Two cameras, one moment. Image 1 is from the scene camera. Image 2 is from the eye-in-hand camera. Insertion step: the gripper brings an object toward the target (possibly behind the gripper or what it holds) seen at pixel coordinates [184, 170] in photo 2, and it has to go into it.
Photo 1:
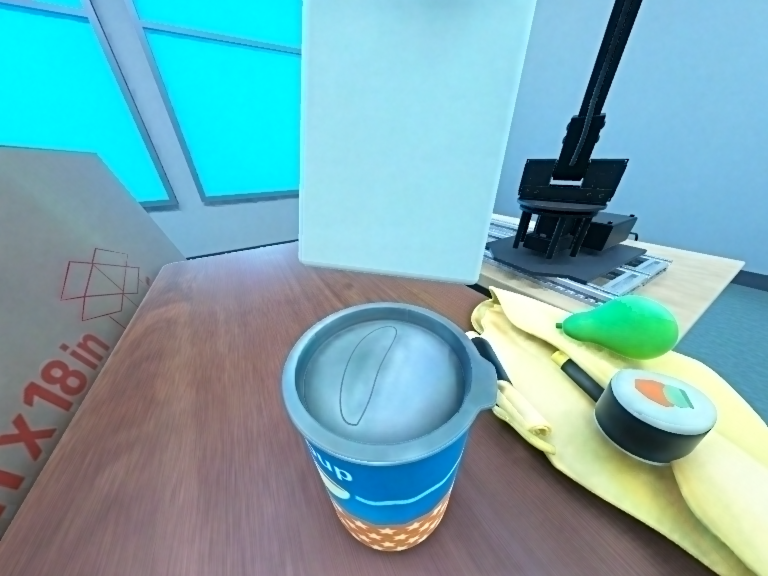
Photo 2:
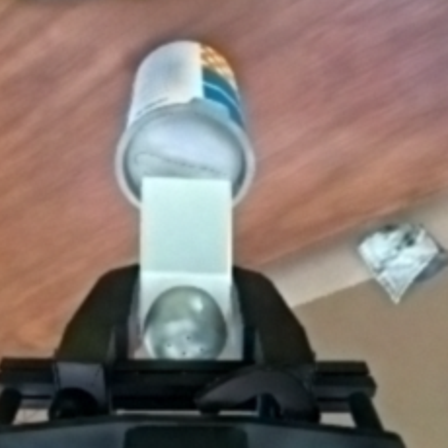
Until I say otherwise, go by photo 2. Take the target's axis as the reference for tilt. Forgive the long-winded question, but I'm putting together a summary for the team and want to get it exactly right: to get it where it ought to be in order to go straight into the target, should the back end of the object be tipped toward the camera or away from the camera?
Away

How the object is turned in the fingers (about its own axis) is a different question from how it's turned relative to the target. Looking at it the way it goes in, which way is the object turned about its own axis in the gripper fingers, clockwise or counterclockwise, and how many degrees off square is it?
2° clockwise

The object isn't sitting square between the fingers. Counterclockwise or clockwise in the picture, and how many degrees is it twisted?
Clockwise, 2°

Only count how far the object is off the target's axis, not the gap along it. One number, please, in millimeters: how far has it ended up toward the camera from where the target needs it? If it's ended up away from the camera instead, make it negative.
+3.0 mm

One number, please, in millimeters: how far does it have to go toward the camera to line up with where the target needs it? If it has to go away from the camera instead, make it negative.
-3.0 mm
